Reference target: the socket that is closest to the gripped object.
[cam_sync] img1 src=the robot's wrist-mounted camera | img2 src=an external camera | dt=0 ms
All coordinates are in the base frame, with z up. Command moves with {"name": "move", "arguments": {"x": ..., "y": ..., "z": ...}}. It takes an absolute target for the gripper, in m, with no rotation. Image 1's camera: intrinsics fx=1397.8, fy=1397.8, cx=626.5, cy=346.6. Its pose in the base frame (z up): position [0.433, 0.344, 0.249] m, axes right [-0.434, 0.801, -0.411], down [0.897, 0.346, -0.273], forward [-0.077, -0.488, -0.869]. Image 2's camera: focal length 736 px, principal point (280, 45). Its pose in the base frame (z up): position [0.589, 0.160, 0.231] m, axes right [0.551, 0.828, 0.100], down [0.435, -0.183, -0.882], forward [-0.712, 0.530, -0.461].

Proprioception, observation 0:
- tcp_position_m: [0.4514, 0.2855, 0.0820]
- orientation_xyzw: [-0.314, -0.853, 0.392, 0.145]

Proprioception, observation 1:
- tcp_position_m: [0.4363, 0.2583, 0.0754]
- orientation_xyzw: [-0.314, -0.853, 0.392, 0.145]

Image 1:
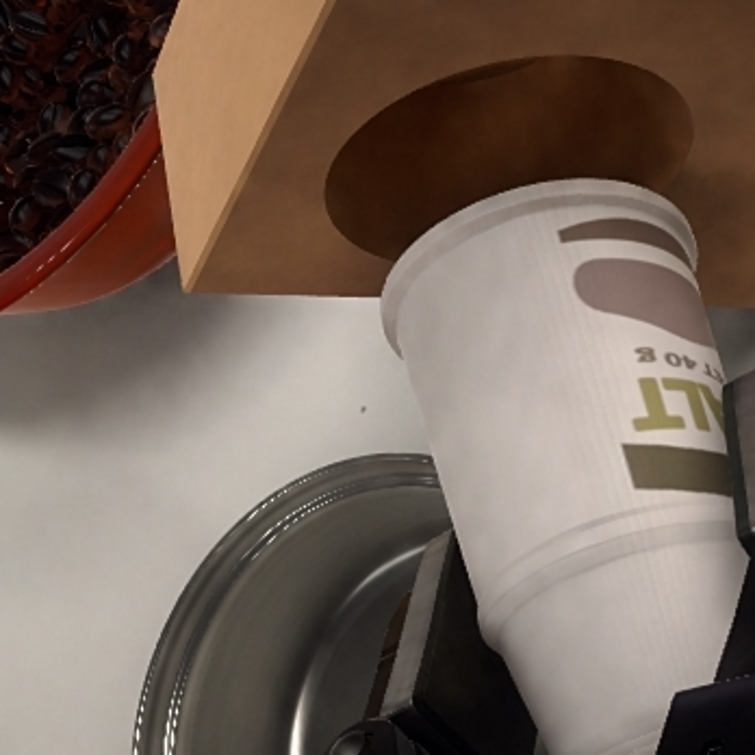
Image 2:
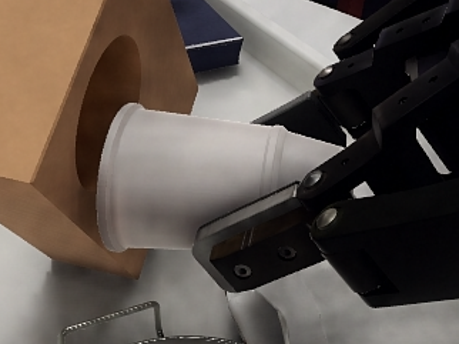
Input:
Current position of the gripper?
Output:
[0.4363, 0.2583, 0.0754]
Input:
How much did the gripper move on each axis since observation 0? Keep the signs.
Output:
[-0.0151, -0.0272, -0.0066]
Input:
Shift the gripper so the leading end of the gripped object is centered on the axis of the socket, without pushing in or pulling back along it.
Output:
{"name": "move", "arguments": {"x": 0.4312, "y": 0.2635, "z": 0.0929}}
